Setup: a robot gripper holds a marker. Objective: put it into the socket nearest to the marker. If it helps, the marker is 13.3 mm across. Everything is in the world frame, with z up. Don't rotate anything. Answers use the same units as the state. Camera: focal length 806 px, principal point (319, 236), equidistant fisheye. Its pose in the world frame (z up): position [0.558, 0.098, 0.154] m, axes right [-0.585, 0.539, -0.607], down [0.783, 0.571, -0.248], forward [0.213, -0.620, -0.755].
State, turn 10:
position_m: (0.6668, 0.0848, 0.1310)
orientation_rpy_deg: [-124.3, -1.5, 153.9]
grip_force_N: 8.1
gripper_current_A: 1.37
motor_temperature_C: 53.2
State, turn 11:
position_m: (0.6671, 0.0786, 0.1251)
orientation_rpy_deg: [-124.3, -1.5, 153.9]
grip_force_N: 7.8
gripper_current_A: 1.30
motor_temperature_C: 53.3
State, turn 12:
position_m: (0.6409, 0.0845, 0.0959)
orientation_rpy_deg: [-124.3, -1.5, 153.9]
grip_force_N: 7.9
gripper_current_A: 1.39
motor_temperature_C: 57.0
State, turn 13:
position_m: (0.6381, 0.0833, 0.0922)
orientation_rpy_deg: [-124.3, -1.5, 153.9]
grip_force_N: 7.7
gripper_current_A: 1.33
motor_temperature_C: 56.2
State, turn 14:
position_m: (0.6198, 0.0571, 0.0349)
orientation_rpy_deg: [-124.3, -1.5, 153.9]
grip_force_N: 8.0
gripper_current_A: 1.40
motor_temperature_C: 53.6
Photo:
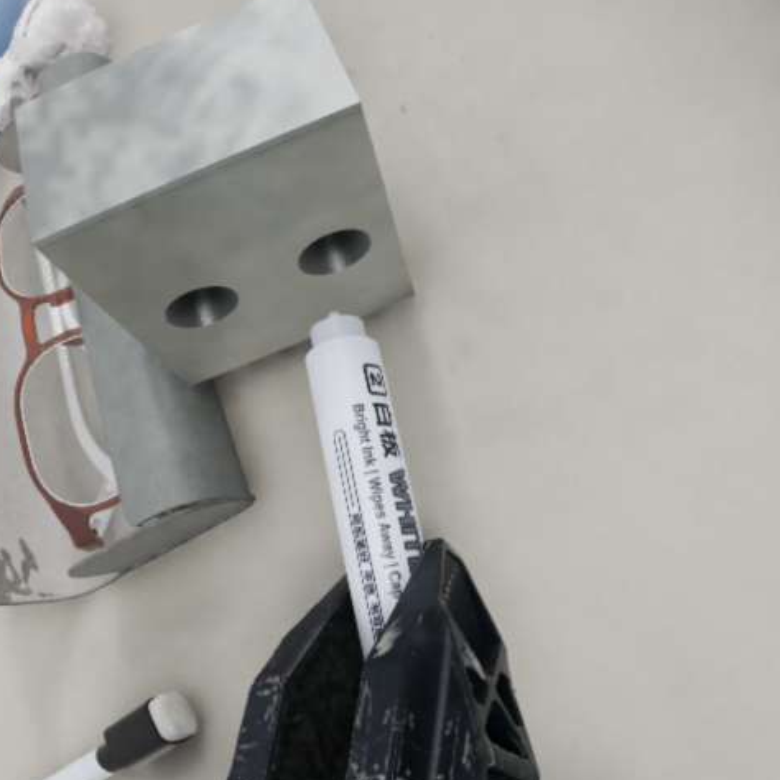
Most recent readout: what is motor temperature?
53.6 C
